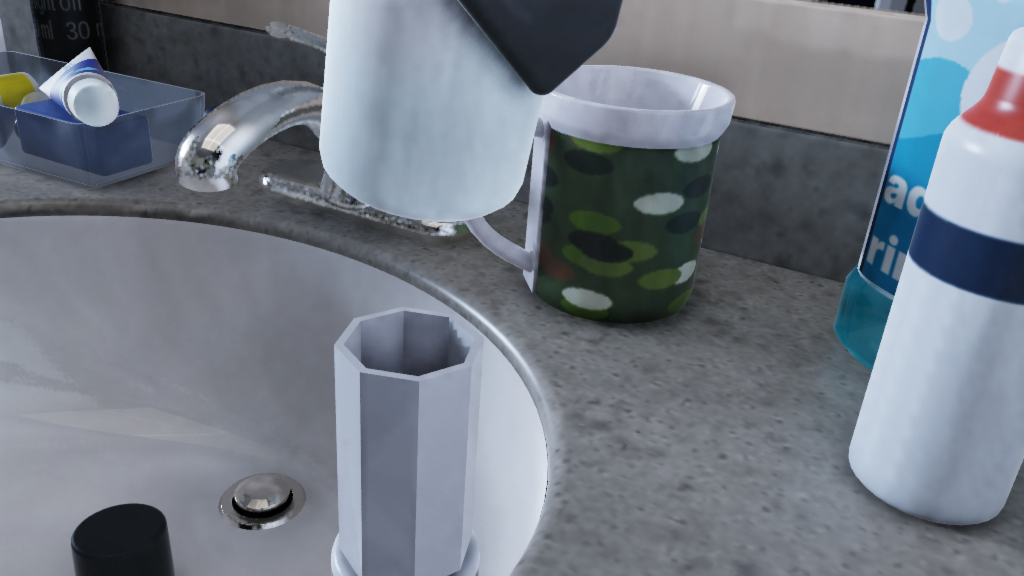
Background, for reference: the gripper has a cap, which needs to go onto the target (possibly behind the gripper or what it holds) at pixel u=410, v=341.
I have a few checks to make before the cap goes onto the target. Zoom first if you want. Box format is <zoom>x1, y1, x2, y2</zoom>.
<zoom>80, 0, 640, 560</zoom>
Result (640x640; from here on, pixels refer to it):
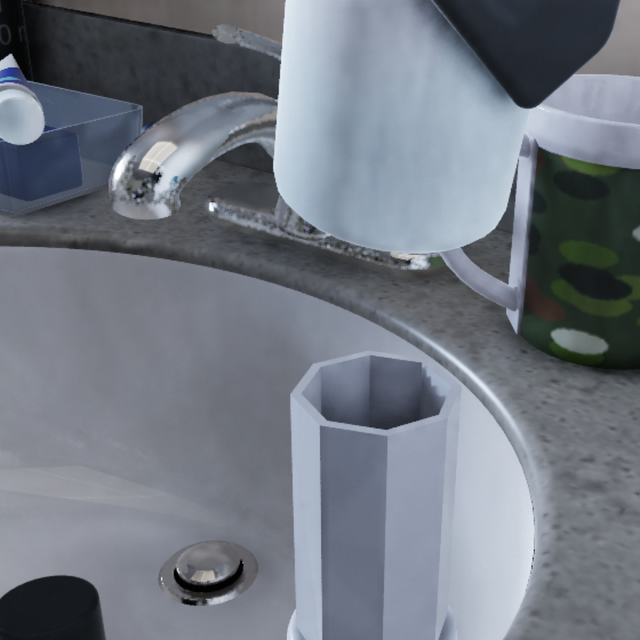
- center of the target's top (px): (377, 389)
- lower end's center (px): (390, 197)
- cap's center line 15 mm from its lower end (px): (407, 88)
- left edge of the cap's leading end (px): (274, 181)
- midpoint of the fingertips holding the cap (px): (509, 14)
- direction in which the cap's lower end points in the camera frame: [-0.20, 0.79, 0.58]
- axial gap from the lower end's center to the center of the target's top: 30.2 mm
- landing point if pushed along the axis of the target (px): (385, 398)
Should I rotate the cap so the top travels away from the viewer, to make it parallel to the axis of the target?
yes
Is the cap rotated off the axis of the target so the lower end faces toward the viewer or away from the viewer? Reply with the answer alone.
away
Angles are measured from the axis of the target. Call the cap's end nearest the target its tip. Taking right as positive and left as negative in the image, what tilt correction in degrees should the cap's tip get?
7°
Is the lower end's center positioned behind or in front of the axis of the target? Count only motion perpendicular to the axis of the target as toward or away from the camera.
in front
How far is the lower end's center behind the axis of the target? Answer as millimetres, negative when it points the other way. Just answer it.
-2.5
